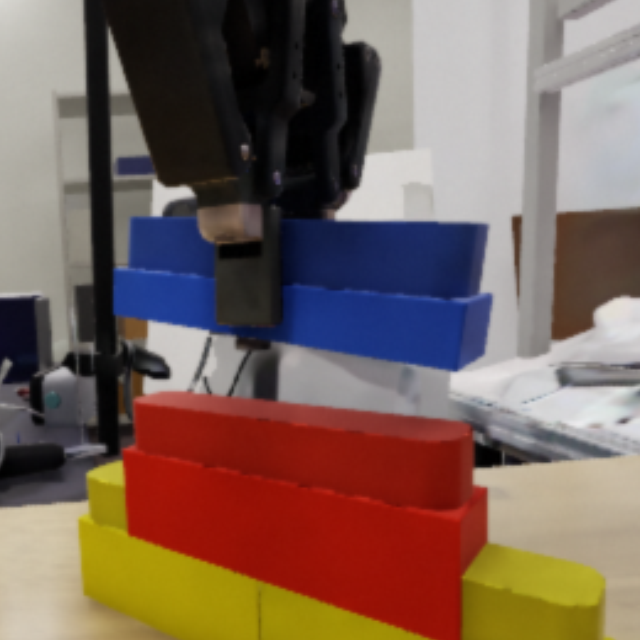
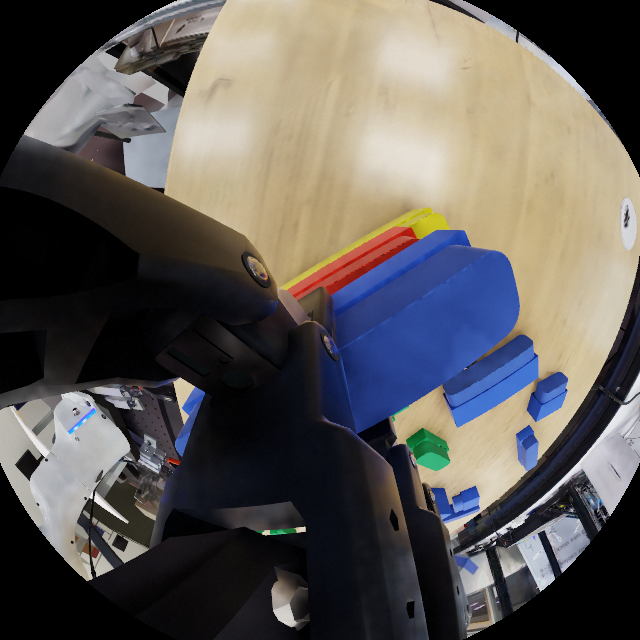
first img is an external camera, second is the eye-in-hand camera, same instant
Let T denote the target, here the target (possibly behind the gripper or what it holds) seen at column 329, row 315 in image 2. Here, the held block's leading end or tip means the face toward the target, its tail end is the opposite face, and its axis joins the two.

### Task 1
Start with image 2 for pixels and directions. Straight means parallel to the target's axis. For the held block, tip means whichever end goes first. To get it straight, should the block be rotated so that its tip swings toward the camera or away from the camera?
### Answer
Toward the camera

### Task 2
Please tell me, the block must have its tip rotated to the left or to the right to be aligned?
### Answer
To the right.

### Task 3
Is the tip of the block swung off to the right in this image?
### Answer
No.
